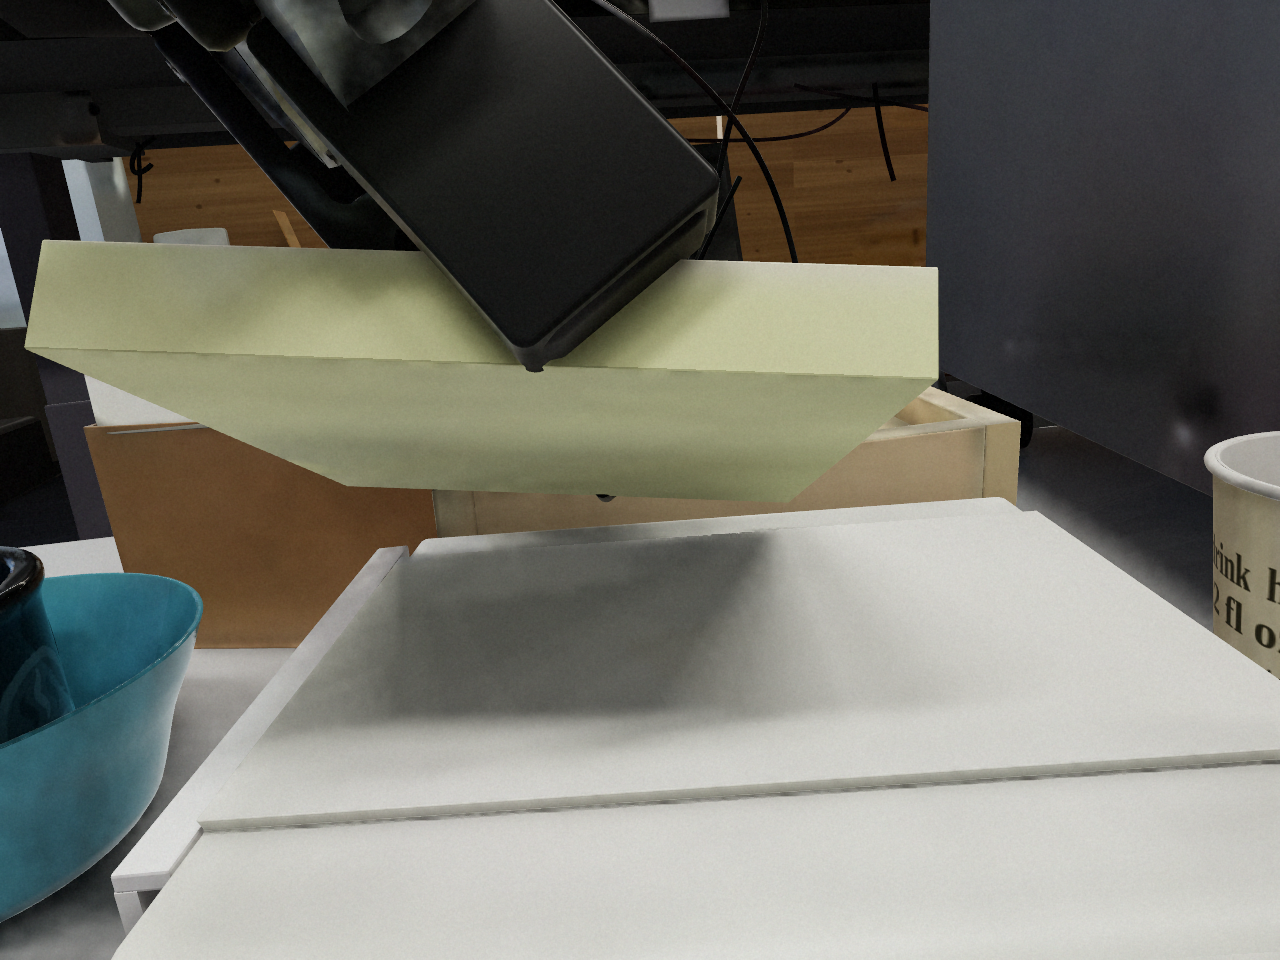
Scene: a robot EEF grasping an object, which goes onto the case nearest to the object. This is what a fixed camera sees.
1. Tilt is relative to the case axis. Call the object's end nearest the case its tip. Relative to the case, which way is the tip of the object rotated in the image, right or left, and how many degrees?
Left, 7 degrees
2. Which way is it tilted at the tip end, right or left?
left
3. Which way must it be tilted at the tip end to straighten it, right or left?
right
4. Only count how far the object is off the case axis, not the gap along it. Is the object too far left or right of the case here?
left
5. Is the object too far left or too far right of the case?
left
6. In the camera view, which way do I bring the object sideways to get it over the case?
To the right
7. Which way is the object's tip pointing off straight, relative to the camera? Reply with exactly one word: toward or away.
toward
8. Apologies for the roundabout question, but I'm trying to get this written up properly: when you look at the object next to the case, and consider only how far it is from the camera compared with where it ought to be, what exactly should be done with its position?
Move it farther from the camera
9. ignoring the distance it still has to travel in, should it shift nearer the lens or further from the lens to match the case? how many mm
further from the lens, 3.6 mm
